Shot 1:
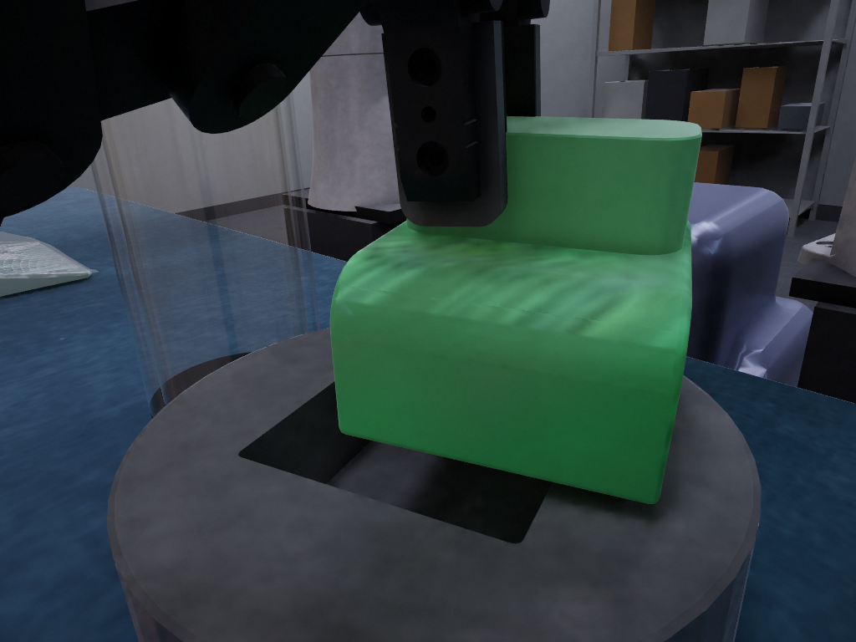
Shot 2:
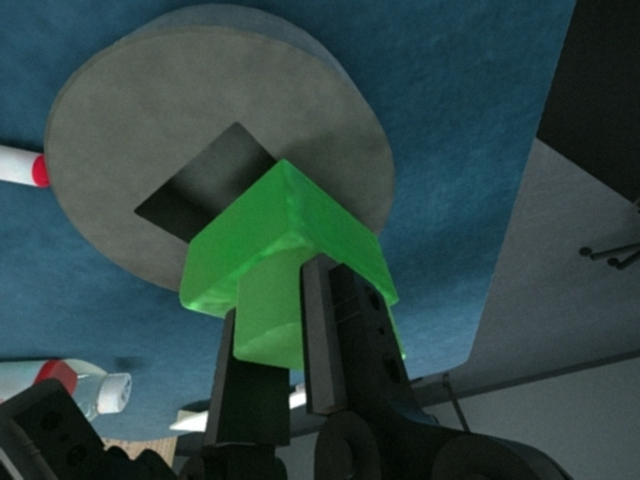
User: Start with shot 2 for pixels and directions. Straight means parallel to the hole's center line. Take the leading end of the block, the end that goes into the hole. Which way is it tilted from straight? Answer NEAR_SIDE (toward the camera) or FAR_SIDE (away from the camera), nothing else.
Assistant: NEAR_SIDE

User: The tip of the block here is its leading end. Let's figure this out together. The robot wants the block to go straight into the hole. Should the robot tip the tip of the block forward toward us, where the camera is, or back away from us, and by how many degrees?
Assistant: Back away from us, 3.2 degrees.

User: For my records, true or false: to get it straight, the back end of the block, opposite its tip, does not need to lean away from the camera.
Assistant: True

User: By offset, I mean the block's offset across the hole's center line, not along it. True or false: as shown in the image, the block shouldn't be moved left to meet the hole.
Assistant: False

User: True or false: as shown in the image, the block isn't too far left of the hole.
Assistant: True

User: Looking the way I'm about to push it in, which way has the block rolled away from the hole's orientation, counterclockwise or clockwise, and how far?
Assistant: Counterclockwise, 5.9°.

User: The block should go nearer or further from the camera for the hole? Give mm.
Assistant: Nearer, 6.3 mm.
